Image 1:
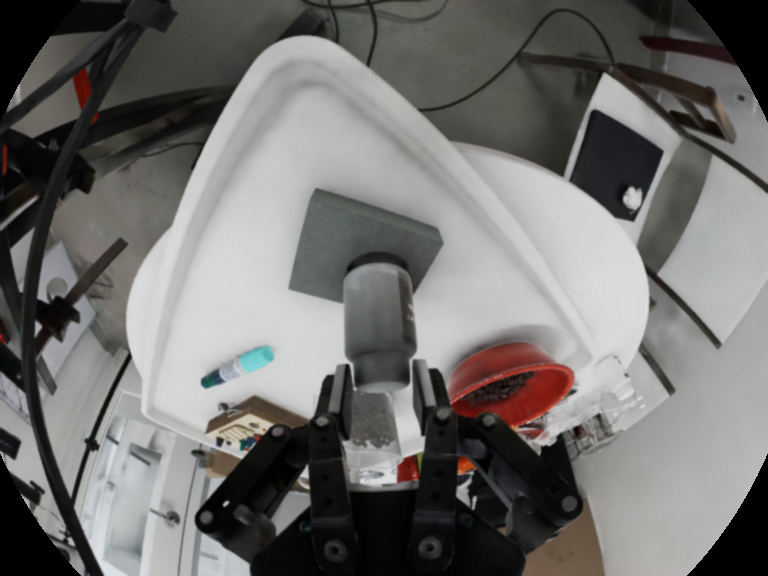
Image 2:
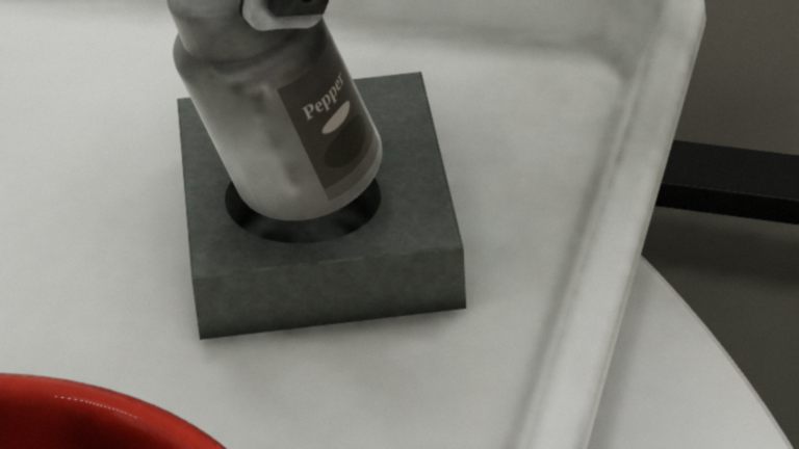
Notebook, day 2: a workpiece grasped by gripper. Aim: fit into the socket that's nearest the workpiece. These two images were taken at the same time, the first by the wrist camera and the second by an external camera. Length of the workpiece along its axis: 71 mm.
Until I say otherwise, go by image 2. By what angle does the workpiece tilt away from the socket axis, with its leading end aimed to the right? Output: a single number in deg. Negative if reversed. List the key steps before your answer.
Leading end at (310,168)
50 mm back along its center line: (251,36)
If it were straight, that would be at (296,13)
The difference has a component of 46.8 px to the left
At about 3.81 px/mm, that's 46.8 / 3.81 = 12.3 mm
Its back end leans asin(12.3 / 50) = 14° that way, so its leading end points to the right
Answer: +14
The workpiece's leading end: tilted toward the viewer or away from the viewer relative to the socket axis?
away
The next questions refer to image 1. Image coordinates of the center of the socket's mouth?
(377,277)
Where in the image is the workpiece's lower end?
(376,280)
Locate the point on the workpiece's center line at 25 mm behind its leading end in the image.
(378,313)
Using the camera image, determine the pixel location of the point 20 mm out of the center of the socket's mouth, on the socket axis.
(378,296)
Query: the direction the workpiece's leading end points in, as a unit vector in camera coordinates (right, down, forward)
[-0.06, -0.83, 0.56]
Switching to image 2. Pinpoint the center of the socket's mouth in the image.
(303,196)
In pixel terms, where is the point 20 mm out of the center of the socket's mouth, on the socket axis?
(297,136)
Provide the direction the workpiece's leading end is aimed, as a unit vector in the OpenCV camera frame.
[0.29, 0.68, 0.68]
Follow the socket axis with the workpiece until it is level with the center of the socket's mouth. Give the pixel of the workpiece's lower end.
(313,191)
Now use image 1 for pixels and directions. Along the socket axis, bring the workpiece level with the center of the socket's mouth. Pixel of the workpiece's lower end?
(376,273)
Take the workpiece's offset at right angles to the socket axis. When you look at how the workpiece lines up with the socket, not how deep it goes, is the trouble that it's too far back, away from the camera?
No
